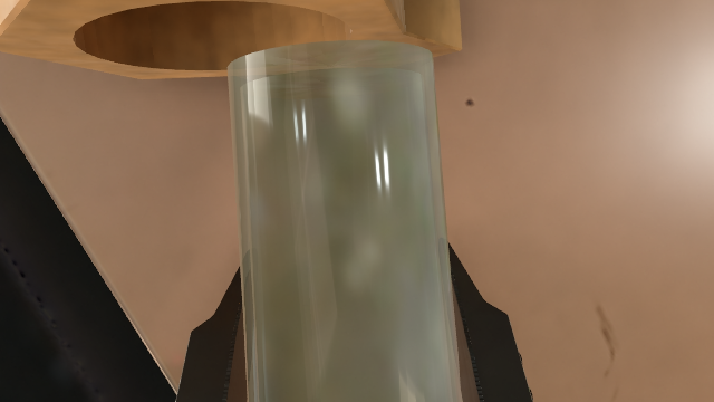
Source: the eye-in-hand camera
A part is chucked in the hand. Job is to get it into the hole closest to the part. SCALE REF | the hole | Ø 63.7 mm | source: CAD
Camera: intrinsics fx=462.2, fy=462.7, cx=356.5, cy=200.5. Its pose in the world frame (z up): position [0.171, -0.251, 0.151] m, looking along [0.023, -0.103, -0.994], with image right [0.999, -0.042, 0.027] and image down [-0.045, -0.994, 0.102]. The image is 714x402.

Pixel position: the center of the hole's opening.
(223, 44)
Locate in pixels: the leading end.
(331, 66)
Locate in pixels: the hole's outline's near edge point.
(196, 1)
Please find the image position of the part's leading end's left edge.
(227, 71)
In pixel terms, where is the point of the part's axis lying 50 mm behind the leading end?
(343, 232)
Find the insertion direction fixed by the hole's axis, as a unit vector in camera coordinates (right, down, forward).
[-0.09, -0.99, -0.10]
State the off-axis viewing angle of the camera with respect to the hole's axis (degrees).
76°
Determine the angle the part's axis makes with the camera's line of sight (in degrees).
79°
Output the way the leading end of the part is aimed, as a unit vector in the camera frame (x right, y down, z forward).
[-0.07, -0.99, -0.09]
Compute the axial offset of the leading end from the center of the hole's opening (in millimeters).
3 mm
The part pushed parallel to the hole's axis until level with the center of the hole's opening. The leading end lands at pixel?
(330, 55)
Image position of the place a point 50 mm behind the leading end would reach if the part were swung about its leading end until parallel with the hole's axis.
(346, 232)
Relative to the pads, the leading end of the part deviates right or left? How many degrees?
left, 1°
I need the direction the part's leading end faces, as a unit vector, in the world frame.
[-0.03, 1.00, -0.01]
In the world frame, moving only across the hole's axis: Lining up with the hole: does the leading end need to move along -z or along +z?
+z
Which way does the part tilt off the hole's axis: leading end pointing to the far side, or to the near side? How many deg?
0°
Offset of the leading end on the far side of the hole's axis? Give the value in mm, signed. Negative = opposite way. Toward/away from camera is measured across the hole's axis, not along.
+20
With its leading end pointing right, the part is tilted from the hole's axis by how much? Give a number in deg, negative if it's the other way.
+1
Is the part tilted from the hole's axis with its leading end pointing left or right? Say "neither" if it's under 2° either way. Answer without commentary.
neither
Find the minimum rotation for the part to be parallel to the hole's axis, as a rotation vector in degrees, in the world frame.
[1, 0, 1]
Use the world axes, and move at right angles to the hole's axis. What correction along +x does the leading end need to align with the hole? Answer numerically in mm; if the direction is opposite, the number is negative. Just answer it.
-26
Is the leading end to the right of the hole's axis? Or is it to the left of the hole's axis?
right
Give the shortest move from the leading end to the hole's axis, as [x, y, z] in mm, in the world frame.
[-25.8, -1.2, 22.6]
